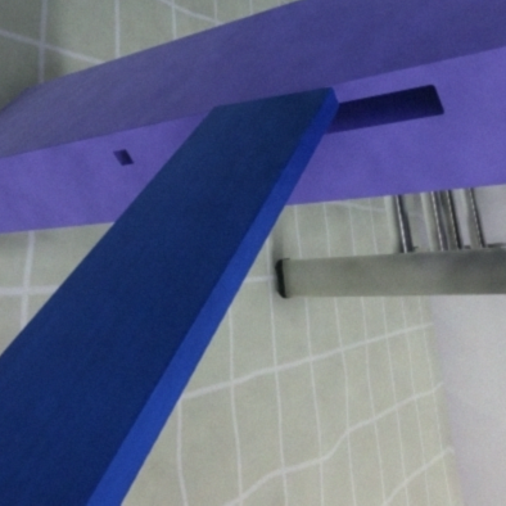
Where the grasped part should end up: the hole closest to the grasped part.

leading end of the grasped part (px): [273, 106]
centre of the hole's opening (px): [365, 113]
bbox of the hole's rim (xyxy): [293, 83, 445, 137]
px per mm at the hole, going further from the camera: 4.5
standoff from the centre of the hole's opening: 8.0 mm
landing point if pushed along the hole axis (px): [286, 82]
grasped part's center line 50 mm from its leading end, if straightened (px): [136, 359]

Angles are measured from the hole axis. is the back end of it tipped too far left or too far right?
left

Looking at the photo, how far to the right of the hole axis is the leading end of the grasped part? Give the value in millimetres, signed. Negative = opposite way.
-15.2

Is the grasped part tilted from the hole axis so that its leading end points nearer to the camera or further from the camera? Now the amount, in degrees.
further, 1°

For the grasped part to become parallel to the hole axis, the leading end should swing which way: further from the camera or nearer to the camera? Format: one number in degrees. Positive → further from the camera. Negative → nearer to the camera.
-1
